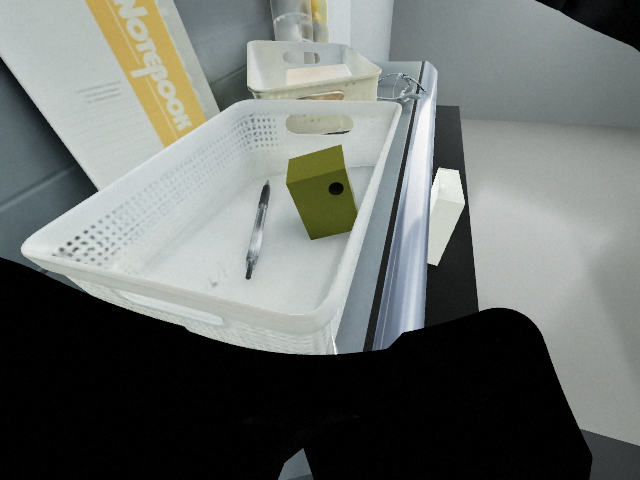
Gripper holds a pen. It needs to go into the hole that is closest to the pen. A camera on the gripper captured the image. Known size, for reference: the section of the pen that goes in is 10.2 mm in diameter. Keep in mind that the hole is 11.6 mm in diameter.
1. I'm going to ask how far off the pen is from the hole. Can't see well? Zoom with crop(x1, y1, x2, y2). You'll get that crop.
crop(210, 130, 500, 420)
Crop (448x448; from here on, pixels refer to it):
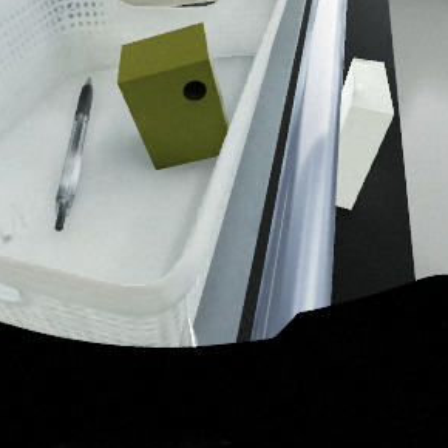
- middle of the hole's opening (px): (194, 90)
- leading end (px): (187, 318)
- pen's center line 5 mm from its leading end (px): (187, 333)
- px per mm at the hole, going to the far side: 1.7
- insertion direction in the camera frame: [-0.02, -0.69, 0.73]
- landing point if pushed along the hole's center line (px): (176, 102)
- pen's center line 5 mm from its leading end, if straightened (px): (188, 333)
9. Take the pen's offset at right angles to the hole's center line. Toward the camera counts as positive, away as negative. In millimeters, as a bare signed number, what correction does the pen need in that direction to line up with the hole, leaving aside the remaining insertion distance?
6.1
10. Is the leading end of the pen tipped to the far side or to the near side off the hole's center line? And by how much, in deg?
Unclear from this view: probably between 14 degrees to the near side and 18 degrees to the far side. A closer look or another angle would help.
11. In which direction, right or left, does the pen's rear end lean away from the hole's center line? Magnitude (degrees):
Hard to tell from this view: probably between 22 degrees left and 9 degrees right. I'd look again from closer, or from another side.
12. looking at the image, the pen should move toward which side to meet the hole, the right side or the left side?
the right side
